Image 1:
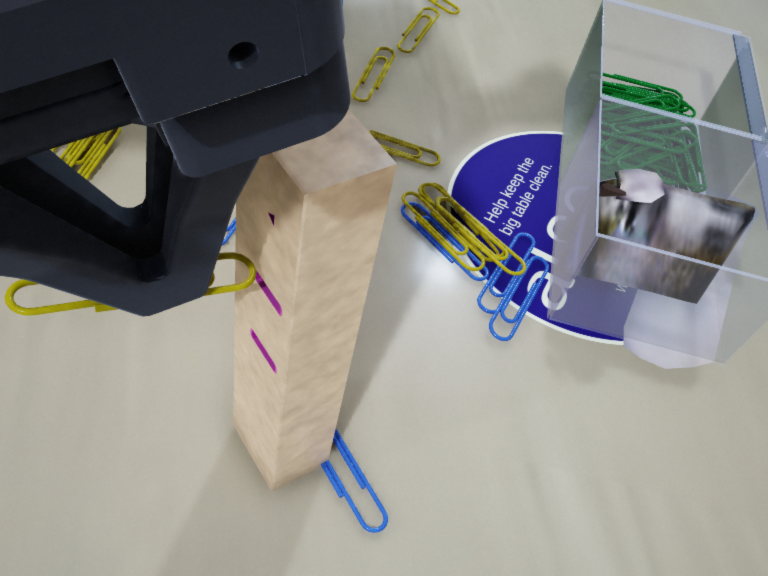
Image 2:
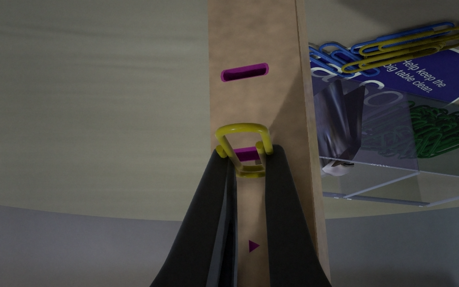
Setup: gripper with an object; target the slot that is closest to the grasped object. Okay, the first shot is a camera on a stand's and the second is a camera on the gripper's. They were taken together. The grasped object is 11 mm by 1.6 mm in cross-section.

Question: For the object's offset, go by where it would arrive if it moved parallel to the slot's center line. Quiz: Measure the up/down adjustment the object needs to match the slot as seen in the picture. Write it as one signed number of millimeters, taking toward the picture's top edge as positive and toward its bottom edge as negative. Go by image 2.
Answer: +6.6 mm
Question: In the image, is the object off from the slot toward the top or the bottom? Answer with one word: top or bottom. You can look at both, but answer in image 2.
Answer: bottom
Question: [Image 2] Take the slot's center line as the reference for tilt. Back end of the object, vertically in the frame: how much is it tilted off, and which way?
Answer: 5.9°, down
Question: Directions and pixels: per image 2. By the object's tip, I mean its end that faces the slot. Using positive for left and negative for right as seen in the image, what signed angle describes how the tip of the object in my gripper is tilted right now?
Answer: 10.4°
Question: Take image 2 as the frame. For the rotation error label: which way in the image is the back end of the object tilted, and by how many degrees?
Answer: Right, 10.4°
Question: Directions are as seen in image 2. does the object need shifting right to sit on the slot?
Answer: no
